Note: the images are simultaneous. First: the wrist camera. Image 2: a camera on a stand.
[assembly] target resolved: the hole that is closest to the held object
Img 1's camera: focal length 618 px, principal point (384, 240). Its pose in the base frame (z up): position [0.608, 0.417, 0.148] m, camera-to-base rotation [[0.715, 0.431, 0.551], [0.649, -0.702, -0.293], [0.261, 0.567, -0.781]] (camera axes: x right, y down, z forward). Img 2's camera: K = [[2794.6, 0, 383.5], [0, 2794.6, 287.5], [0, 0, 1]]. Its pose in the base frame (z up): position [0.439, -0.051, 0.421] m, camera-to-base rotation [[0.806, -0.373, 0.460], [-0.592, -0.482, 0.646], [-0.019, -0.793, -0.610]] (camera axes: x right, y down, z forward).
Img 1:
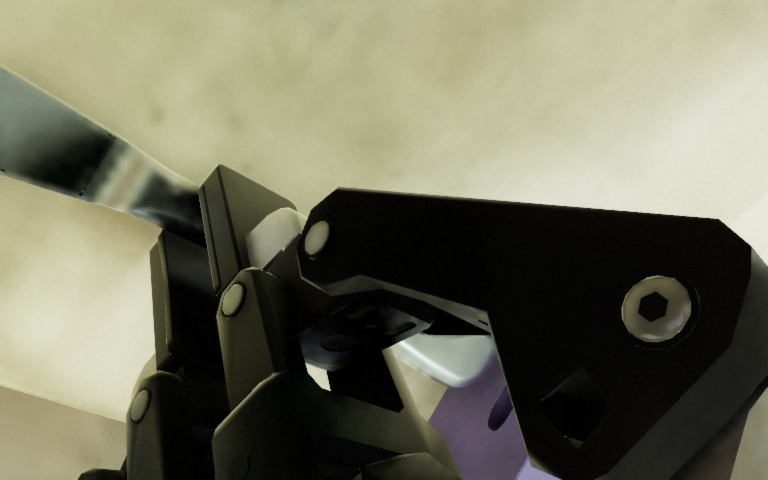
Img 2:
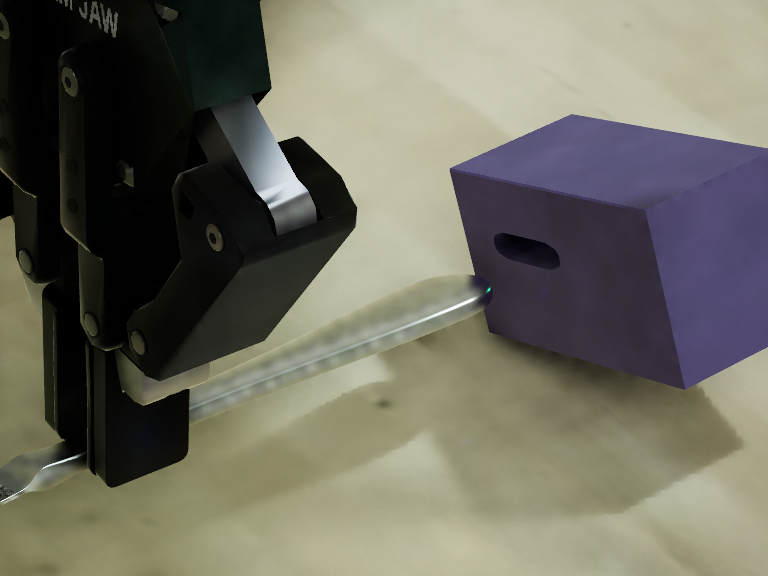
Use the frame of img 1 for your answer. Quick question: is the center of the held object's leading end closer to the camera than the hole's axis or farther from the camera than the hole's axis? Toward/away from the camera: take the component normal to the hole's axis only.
Farther
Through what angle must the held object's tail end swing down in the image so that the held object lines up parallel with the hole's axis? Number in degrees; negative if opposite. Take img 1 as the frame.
-1
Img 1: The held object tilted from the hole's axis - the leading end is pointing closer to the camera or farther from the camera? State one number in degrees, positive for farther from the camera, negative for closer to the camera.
2
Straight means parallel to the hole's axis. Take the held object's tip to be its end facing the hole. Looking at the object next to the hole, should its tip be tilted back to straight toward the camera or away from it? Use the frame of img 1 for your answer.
Its tip should be tilted back toward the camera.
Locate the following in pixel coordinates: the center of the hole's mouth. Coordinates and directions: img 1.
(510, 394)
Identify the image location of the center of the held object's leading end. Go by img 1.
(490, 361)
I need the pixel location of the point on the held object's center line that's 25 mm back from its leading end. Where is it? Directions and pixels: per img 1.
(438, 336)
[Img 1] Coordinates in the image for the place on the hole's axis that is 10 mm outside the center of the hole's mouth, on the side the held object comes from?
(491, 384)
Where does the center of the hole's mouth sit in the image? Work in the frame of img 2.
(526, 251)
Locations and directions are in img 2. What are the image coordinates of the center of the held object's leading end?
(481, 282)
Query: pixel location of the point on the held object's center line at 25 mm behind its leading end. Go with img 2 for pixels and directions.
(394, 319)
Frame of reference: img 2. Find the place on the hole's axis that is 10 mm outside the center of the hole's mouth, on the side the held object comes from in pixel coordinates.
(492, 267)
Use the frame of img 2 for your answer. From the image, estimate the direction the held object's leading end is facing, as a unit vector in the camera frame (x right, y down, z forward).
[0.81, -0.34, 0.48]
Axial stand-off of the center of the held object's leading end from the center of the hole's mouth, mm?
10.5 mm
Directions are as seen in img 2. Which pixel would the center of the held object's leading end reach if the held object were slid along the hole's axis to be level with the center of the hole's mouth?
(516, 265)
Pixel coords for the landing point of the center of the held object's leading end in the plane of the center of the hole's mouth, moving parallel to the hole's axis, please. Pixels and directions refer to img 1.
(510, 372)
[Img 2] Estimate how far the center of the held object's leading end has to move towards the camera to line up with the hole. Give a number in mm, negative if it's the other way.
6.9
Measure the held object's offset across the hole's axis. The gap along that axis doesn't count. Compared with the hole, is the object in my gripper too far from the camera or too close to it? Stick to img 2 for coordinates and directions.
It's too far from the camera.
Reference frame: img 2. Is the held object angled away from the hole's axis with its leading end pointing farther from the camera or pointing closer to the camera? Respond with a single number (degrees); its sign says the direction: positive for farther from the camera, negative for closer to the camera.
1
